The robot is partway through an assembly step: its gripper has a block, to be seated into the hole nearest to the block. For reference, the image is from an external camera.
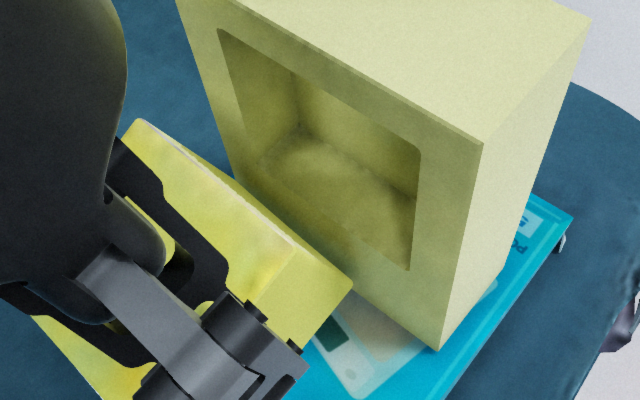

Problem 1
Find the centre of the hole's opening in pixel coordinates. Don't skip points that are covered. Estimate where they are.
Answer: (320, 159)
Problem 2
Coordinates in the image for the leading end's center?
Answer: (257, 204)
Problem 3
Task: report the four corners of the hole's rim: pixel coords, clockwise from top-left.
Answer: (215, 24), (421, 149), (410, 274), (254, 165)
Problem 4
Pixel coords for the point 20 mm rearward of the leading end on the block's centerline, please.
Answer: (221, 248)
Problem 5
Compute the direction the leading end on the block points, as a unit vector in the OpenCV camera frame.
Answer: [0.62, -0.78, 0.01]
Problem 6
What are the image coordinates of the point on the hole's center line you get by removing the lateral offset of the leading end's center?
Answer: (287, 192)
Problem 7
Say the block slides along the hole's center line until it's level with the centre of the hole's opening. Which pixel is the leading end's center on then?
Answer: (286, 174)
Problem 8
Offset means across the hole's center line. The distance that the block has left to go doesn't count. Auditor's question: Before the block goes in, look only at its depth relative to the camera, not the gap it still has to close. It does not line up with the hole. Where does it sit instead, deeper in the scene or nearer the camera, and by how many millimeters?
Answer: Deeper in the scene, 31.3 mm
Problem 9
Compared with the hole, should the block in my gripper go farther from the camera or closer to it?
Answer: It should go closer to the camera.
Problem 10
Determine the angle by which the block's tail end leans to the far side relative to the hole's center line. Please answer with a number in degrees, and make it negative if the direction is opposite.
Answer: 20
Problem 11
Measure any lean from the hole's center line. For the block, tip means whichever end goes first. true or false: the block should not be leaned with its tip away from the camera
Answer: false
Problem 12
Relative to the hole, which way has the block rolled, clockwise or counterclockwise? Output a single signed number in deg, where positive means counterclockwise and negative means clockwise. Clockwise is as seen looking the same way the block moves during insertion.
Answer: -1
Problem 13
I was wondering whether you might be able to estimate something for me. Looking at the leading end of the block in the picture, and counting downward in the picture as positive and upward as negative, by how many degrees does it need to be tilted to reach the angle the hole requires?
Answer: +6°
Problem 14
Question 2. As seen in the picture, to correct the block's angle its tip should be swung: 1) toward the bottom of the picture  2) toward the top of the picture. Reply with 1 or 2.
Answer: 1
